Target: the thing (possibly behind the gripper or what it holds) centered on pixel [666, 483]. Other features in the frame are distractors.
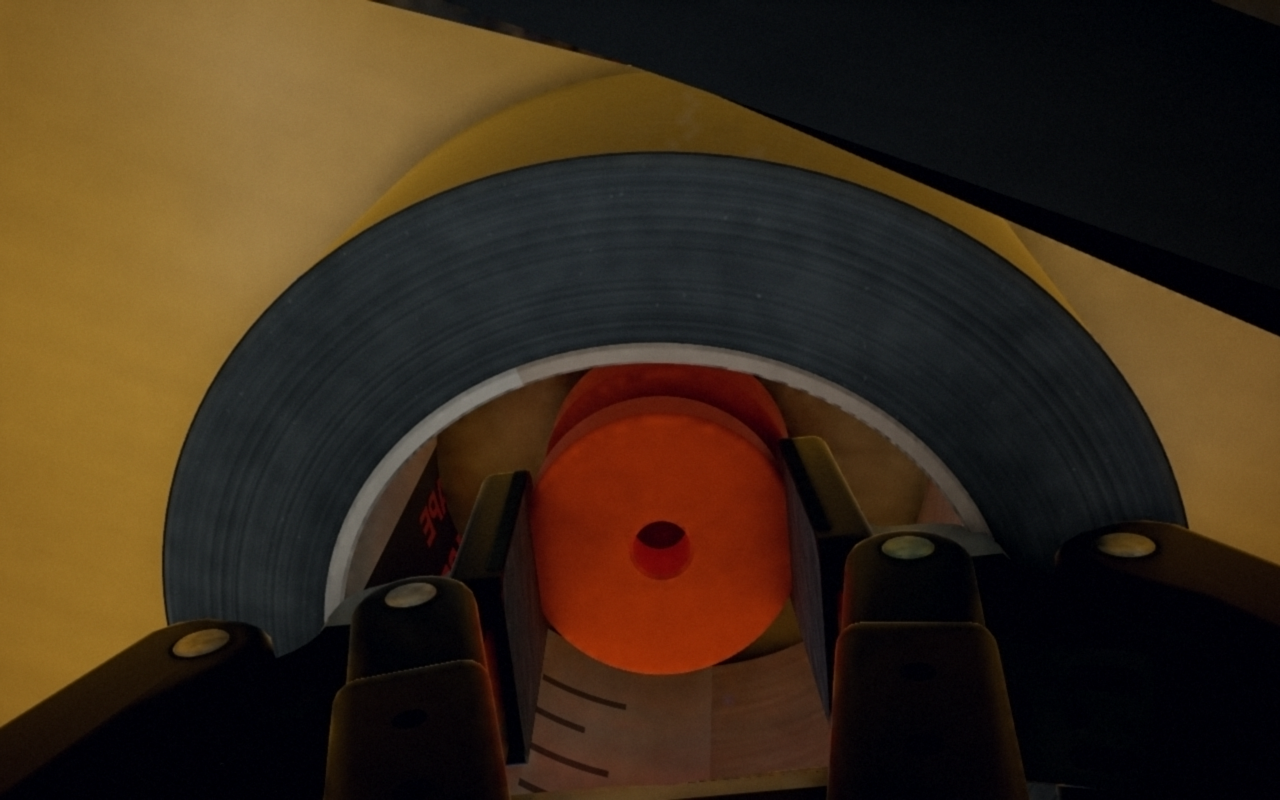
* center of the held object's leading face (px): (660, 522)
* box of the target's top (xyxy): [544, 368, 792, 587]
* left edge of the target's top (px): (542, 470)
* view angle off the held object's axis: 20.5°
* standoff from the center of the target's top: 10.5 mm
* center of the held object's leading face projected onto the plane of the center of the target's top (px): (664, 485)
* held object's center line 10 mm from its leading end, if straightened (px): (655, 562)
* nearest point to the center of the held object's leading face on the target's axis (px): (663, 520)

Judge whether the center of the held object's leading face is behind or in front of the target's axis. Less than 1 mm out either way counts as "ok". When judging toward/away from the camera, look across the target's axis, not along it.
ok

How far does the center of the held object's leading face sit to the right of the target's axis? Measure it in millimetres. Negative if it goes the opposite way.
-0.4

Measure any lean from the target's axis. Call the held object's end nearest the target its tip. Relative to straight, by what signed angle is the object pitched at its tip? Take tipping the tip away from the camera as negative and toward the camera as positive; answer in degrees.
-10.6°

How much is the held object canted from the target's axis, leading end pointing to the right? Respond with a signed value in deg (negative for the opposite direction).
-3.4

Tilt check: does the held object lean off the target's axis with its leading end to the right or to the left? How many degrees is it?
3.4° left
